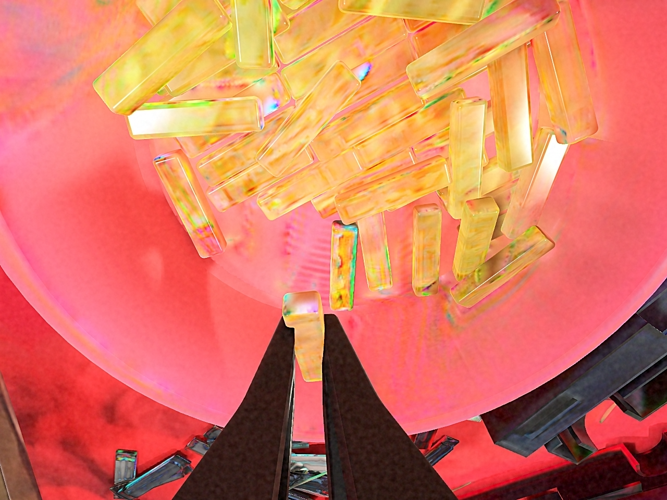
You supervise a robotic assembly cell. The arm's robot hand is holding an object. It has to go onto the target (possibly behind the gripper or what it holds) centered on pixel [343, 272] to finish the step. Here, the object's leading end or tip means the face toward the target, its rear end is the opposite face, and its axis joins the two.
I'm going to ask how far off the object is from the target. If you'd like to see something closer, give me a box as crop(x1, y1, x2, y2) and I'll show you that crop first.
crop(160, 150, 440, 430)
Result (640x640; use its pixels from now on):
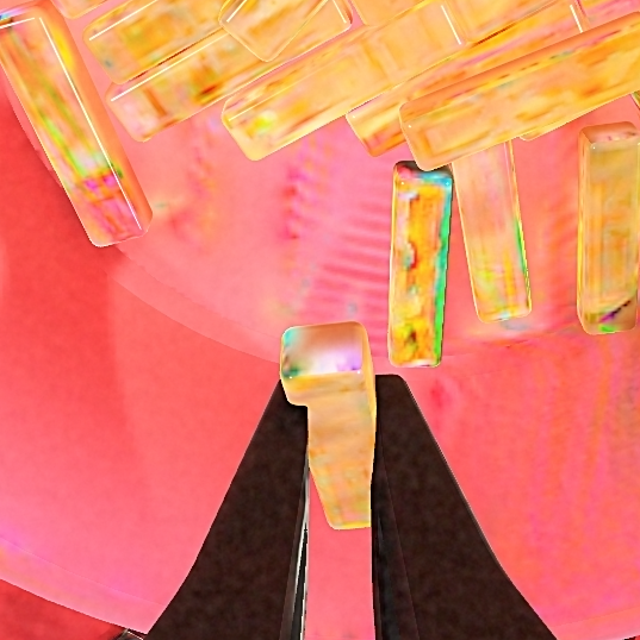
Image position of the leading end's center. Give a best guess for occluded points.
(344, 409)
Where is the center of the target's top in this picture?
(420, 279)
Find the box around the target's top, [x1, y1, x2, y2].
[389, 176, 454, 371]
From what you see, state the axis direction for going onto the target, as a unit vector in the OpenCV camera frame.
[-0.07, -0.48, 0.88]
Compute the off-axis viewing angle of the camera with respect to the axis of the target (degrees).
33°
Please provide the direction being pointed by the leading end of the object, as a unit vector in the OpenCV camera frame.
[-0.06, -0.72, 0.69]
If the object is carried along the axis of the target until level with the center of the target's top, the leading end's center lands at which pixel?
(340, 261)
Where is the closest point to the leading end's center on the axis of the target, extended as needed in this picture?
(447, 430)
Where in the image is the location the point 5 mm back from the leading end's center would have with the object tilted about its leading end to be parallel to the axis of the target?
(345, 438)
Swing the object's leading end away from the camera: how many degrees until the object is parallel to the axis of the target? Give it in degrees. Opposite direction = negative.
17
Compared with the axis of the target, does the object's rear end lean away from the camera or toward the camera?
away
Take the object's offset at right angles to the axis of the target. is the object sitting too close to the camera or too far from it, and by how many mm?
too close to the camera, 5 mm
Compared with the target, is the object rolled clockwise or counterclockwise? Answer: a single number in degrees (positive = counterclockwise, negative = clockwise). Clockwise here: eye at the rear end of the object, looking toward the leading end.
8
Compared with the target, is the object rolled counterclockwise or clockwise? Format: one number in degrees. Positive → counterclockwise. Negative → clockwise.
8
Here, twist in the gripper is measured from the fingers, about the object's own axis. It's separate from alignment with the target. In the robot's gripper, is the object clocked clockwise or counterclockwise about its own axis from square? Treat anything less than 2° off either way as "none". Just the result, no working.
counterclockwise
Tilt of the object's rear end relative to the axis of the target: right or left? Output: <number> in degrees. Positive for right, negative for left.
-2
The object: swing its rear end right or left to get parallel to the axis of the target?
right
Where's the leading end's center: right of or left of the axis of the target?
left
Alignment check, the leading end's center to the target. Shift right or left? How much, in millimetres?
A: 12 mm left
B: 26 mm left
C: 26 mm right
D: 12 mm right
D
